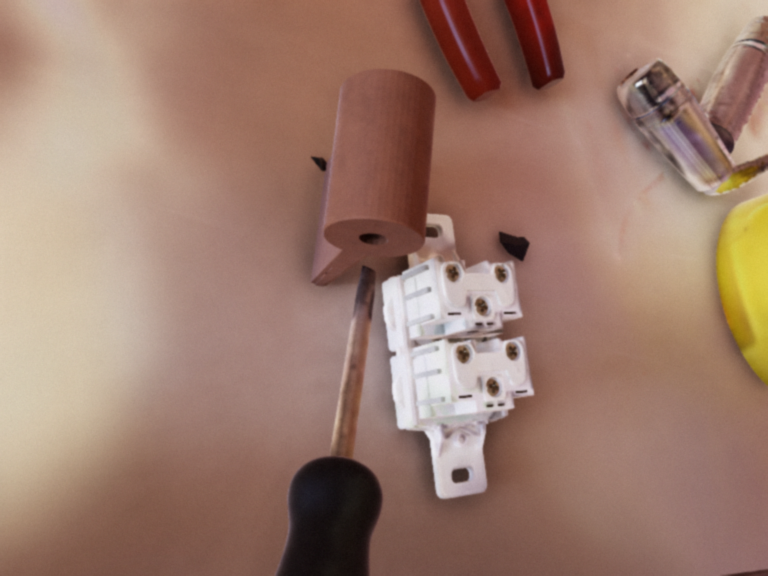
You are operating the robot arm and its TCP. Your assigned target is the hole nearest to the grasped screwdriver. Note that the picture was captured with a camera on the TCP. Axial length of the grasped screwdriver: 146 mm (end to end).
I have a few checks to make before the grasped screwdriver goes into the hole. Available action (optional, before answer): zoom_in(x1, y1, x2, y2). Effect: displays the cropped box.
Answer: zoom_in(270, 200, 470, 400)
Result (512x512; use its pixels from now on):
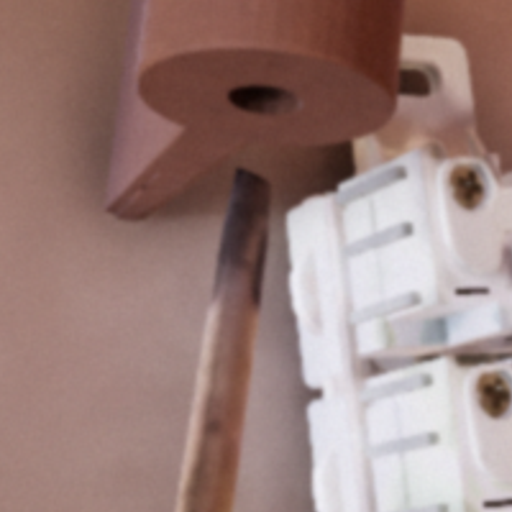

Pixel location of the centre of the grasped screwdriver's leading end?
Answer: (254, 176)

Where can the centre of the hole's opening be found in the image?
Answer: (265, 100)

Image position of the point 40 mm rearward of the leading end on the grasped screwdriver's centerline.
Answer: (209, 475)

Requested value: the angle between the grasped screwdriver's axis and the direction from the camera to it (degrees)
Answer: 40°

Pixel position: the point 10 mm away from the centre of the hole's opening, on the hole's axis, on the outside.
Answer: (255, 192)

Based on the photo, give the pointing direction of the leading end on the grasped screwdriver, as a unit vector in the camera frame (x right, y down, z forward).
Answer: [0.08, -0.66, 0.75]

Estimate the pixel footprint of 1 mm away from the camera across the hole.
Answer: 3.6

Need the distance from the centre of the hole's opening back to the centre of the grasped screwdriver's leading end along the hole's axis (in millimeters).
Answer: 8.2 mm

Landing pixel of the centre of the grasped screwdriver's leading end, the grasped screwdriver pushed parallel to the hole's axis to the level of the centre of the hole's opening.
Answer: (261, 101)

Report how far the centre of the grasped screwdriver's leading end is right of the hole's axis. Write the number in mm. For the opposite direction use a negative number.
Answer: -0.3

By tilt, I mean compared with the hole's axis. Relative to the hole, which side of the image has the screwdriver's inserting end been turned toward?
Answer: Right

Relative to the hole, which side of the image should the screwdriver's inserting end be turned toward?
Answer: Left

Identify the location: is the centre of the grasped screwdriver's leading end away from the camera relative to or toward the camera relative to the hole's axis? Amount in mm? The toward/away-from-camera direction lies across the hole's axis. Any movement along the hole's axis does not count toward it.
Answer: Away, 0.5 mm

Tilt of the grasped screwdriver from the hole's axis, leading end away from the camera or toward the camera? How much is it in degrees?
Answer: Away, 31°

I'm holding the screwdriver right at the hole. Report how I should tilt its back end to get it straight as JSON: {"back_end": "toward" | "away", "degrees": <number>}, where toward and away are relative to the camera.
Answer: {"back_end": "away", "degrees": 31}
